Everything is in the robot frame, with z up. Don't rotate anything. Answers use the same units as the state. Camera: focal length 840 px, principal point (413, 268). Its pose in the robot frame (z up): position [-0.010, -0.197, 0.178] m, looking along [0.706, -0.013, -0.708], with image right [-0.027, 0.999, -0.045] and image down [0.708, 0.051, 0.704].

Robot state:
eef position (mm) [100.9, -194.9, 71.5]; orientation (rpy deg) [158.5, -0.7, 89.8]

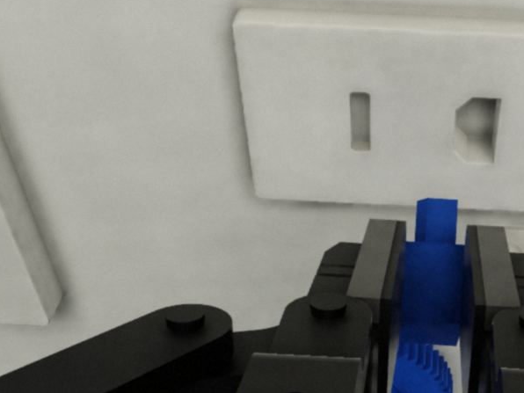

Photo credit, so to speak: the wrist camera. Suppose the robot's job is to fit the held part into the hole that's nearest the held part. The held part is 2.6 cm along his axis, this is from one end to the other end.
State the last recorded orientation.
[158.5, -0.7, 89.8]
